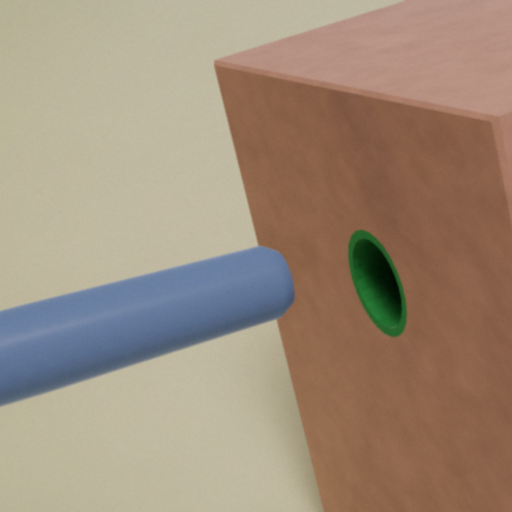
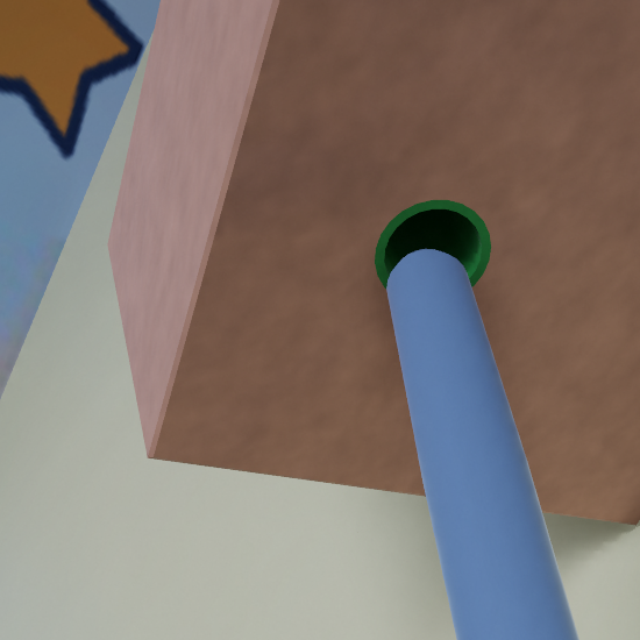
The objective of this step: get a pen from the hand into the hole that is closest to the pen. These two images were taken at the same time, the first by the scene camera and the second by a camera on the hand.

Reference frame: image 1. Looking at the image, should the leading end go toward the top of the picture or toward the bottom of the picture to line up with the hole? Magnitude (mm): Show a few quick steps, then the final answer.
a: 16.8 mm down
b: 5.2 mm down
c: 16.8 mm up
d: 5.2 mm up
Leading end at x=282, y=278, hole at x=376, y=283
Gap along the axis ≈ 16.0 mm
Pushed straight in, it lands at x=385, y=239
Its miss has a component of 37.8 px toward the top of the picture
Scale that way ≈ 7.22 px/mm
Offset = 37.8 / 7.22 = 5.2 mm
=> b

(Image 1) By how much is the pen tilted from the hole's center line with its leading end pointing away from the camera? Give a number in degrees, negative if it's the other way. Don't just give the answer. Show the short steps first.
If it were straight, the pen would be seen about 69° from end-on
It's seen about 72° from end-on
Its back end leans 72 - 69 = 3° further from the camera, so its leading end points nearer to the camera
=> -3

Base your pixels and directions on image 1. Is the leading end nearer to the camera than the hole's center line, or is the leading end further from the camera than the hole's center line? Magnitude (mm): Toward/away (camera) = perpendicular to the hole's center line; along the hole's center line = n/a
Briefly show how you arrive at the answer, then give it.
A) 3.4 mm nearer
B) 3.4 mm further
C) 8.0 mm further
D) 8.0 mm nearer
Image 1: leading end at x=282, y=278, hole at x=376, y=283
Image 2: leading end at x=425, y=275, hole at x=433, y=254
Let g be the gap along the axis, d the offset away from image 1's camera, and s the offset downward in image 1
s ≈ -5.2 mm
In image 1 it looks 11.4 mm out along the axis: 0.92 g + 0.4 d = 11.4
In image 2 it looks 1.8 mm out along the axis: 0.59 g + 0.75 d + 0.3 s = 1.8
Solving: g = 15.9 mm, d = -8.0 mm
=> D

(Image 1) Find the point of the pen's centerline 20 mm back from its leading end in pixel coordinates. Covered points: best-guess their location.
x=140, y=318

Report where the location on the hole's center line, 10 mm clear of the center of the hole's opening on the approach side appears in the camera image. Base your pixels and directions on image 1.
x=315, y=307

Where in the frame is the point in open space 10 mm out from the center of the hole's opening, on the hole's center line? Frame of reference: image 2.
x=452, y=299

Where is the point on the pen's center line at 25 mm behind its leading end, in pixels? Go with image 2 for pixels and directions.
x=461, y=418

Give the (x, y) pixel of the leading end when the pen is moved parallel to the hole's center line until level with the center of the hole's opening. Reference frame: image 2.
x=395, y=201

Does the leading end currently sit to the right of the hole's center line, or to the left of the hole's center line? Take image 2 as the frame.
left

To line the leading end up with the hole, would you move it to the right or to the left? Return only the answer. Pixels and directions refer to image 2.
right
